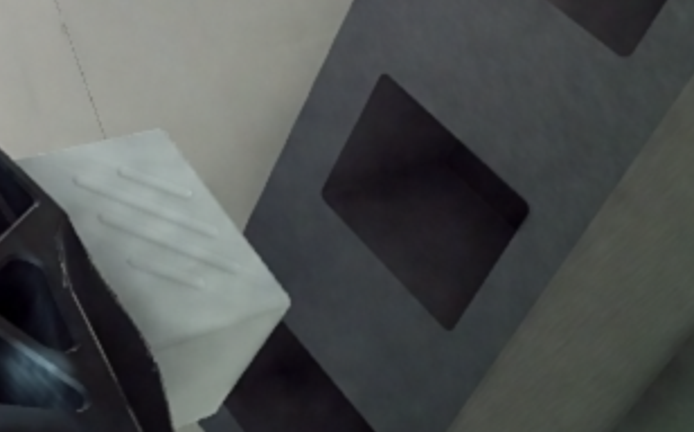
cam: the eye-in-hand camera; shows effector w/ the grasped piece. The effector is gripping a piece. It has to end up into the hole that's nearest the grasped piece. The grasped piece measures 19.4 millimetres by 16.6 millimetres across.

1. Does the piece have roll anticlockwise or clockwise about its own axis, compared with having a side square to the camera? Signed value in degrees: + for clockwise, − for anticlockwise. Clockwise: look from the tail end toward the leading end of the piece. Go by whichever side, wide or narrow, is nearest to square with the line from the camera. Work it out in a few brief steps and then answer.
Across its leading end, its midline runs from (132, 186) to (255, 361)
Square to the camera, that would run from (157, 161) to (225, 381)
So it's rolled about 28° anticlockwise
Answer: -28
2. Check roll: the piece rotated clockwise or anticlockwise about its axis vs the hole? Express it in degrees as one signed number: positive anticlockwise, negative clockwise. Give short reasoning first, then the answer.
Across its leading end, its midline runs from (132, 186) to (255, 361)
Matched to the hole, that would run from (129, 193) to (259, 354)
So it's rolled about 6° clockwise
Answer: -6
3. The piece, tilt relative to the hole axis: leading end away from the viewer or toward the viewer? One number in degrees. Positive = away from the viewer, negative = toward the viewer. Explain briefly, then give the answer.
Leading end at (190, 269)
10 mm back along its center line: (97, 296)
If it were straight, that would be at (96, 295)
The difference has a component of 0.3 px toward the viewer
At about 6.54 px/mm, that's 0.3 / 6.54 = 0.0 mm
Its tail end leans asin(0.0 / 10) = 0° that way
Answer: 0
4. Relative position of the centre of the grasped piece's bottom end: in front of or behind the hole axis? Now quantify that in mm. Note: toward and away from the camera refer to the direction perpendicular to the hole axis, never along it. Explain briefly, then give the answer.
Leading end at (190, 269), hole at (416, 200)
Gap along the axis ≈ 33.9 mm
Pushed straight in, it lands at (454, 196)
Its miss has a component of 38.0 px toward the viewer
Scale that way ≈ 7.58 px/mm
Offset = 38.0 / 7.58 = 5.0 mm
Answer: 5.0 mm in front
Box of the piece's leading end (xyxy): [102, 123, 297, 416]
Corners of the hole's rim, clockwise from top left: (383, 70), (532, 207), (449, 334), (318, 195)
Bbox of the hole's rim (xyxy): [318, 70, 532, 334]
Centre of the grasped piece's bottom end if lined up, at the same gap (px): (156, 272)
